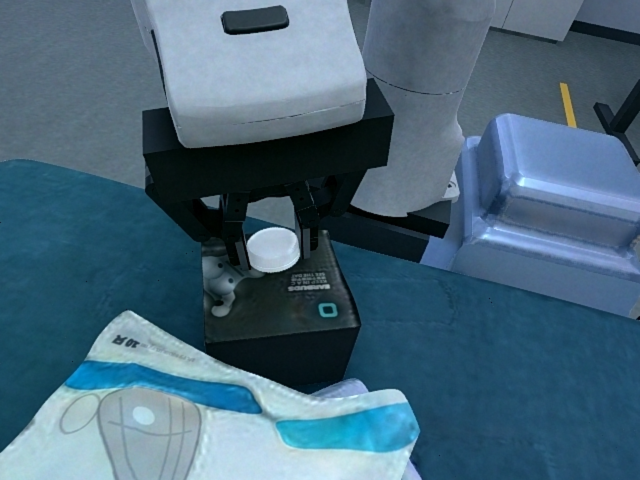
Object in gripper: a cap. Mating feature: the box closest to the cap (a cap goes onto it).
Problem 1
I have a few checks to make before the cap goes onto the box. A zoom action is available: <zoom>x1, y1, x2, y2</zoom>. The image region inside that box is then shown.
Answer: <zoom>120, 110, 420, 410</zoom>
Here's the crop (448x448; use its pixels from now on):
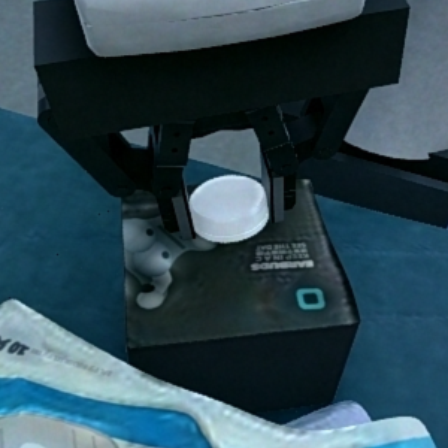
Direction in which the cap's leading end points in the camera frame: [0.06, 0.79, 0.61]
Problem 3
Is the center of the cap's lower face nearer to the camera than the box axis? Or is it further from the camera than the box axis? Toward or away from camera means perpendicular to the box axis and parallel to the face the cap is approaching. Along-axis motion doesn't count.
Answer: Further
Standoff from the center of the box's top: 10.0 mm
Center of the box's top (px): [234, 251]
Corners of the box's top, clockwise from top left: [119, 185], [316, 176], [364, 324], [125, 349]
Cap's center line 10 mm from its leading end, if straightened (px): [231, 203]
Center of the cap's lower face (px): [230, 216]
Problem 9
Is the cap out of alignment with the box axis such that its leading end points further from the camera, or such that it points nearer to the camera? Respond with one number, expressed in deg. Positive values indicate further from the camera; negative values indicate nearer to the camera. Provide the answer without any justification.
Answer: -7
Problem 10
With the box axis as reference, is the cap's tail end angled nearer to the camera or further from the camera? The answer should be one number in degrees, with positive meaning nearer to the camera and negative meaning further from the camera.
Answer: -7
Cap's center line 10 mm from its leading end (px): [228, 201]
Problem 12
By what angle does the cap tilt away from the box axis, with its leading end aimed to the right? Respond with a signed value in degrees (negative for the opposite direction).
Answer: 12
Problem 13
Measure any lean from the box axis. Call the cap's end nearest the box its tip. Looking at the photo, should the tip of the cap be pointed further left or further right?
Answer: It should be pointed further left.
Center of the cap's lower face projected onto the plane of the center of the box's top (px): [229, 230]
